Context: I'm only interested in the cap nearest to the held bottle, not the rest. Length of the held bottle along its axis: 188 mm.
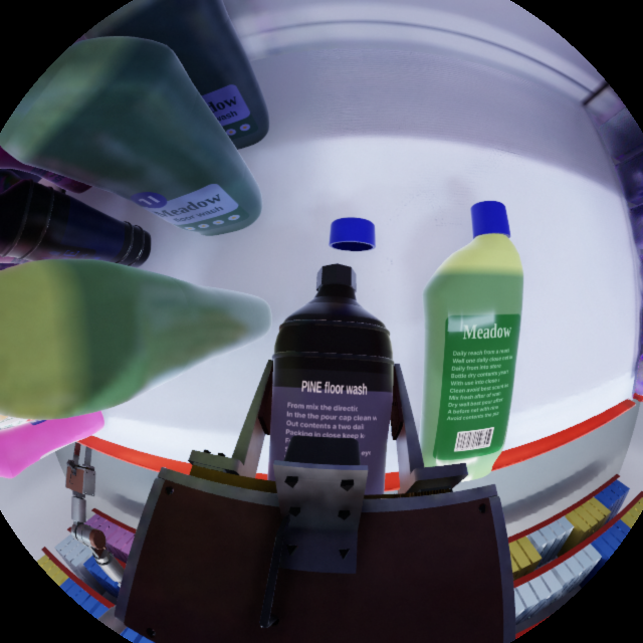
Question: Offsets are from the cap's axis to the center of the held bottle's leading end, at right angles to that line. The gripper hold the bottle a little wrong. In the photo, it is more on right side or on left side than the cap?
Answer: Left side
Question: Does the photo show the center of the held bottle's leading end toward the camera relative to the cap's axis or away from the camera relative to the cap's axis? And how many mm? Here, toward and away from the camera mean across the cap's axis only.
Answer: Unclear from this view: somewhere between 7.0 mm toward and 7.0 mm away. A closer look or another angle would help.
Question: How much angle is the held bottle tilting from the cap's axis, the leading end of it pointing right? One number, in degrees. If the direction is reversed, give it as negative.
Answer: -1
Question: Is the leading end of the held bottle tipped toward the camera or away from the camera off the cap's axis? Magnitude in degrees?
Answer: away, 23 degrees
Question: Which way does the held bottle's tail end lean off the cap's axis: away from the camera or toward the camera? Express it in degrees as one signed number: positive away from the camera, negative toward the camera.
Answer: -23
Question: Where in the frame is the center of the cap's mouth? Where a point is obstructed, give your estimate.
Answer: (352, 246)
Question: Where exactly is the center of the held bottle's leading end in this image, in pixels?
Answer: (336, 273)
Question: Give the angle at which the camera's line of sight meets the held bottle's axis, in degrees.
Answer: 61 degrees
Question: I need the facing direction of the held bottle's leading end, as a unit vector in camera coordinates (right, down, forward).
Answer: [0.06, -0.95, 0.32]
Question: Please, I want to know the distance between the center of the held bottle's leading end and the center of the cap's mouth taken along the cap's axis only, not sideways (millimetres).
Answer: 18.9 mm
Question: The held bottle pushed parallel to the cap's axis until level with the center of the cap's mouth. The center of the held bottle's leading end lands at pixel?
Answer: (337, 247)
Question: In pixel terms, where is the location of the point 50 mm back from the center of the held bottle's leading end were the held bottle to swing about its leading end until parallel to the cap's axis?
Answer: (333, 344)
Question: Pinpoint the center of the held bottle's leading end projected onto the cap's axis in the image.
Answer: (351, 273)
